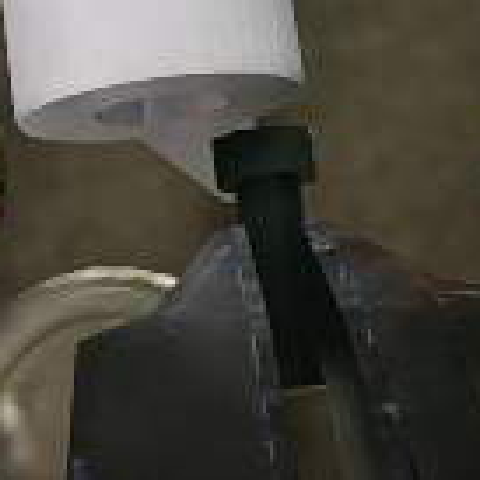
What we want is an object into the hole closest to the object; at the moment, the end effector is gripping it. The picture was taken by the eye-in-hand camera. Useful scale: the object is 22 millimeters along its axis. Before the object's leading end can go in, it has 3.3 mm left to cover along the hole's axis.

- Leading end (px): (262, 137)
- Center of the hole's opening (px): (160, 109)
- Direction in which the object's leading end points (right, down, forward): [-0.10, -0.96, 0.26]
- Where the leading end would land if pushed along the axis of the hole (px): (256, 100)
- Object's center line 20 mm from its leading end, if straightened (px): (296, 371)

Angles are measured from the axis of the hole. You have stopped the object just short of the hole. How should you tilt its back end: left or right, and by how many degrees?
Right, 2°

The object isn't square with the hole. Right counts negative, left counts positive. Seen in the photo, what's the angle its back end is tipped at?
2°

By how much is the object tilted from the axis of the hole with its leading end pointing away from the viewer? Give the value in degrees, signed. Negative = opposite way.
2

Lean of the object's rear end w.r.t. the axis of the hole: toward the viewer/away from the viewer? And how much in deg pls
Toward, 2°

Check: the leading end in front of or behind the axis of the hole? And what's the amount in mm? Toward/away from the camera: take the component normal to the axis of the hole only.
Behind, 1.8 mm

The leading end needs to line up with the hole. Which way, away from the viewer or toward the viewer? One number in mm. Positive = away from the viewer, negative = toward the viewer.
-1.8
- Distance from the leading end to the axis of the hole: 8.5 mm
